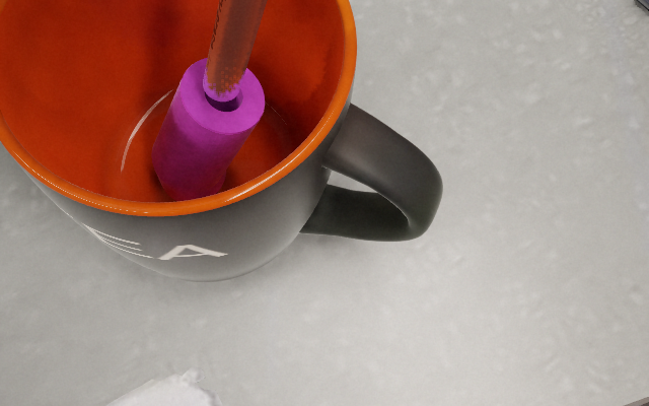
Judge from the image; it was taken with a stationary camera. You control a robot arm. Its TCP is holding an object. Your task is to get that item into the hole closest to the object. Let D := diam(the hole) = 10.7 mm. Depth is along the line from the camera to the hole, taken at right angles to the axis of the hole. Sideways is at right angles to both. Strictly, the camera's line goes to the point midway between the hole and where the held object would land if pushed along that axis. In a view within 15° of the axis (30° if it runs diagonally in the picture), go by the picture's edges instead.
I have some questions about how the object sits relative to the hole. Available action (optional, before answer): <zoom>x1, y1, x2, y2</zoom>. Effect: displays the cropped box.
<zoom>140, 0, 280, 140</zoom>
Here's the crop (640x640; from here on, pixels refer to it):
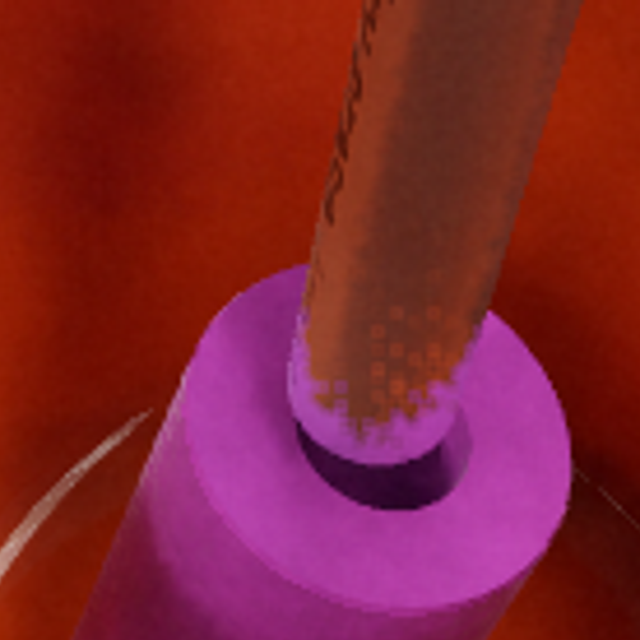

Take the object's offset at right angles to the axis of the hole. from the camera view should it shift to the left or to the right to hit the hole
to the right

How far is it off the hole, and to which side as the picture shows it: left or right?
1.6 mm to the left

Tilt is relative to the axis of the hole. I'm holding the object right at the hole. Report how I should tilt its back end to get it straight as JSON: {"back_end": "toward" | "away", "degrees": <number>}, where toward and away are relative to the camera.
{"back_end": "away", "degrees": 5}

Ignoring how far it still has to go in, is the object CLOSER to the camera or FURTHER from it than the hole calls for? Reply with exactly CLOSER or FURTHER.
CLOSER

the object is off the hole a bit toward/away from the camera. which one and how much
toward, 1.9 mm

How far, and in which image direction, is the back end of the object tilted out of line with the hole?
6° to the left

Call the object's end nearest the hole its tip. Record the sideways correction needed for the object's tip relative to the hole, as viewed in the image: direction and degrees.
Left, 6°

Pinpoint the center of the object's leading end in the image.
[371, 394]

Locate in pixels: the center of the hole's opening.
[384, 430]

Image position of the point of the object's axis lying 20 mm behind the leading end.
[418, 209]

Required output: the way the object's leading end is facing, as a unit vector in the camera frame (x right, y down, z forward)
[-0.25, 0.33, 0.91]

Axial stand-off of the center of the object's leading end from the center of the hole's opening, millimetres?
5.6 mm

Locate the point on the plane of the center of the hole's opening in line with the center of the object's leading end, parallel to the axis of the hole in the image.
[346, 441]

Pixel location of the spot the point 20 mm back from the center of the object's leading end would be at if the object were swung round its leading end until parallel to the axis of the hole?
[472, 204]

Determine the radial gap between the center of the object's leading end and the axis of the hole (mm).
2.5
